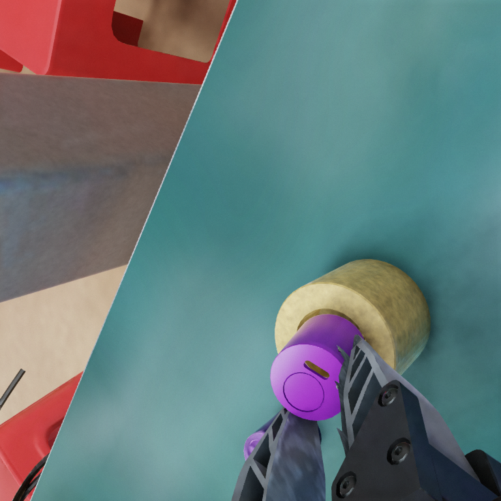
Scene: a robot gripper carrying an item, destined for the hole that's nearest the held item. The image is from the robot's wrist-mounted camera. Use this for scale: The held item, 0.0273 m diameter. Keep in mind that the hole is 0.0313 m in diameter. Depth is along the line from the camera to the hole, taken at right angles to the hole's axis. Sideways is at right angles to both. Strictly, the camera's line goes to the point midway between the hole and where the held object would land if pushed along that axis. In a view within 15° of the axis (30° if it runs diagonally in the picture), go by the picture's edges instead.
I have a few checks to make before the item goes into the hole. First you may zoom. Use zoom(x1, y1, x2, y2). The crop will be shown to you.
zoom(210, 260, 420, 470)
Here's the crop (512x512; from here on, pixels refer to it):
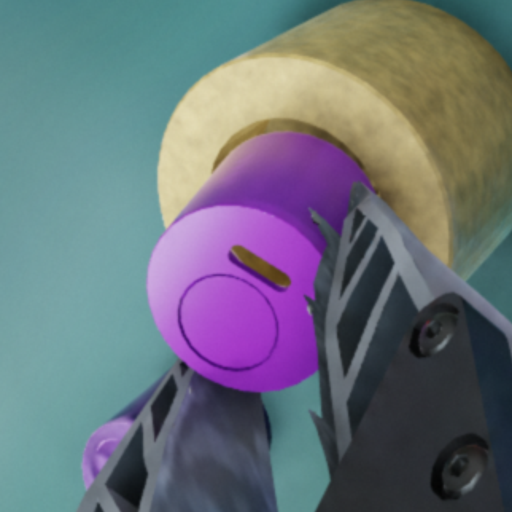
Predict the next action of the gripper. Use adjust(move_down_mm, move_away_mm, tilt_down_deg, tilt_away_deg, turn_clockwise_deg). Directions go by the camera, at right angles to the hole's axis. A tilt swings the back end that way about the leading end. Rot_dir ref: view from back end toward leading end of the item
adjust(-0.2, 3.6, -9, 9, 0)
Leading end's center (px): (294, 214)
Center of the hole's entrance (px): (294, 212)
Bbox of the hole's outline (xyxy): [209, 118, 385, 305]
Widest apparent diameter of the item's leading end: 181 px
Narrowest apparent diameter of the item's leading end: 157 px
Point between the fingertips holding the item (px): (267, 219)
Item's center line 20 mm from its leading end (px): (260, 268)
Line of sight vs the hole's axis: 34.4°
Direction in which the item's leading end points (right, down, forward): [0.37, -0.22, 0.90]
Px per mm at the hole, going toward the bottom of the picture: 6.4
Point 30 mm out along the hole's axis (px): (199, 284)
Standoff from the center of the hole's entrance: 5.5 mm
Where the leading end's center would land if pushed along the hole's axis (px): (309, 202)
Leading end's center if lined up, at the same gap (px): (278, 224)
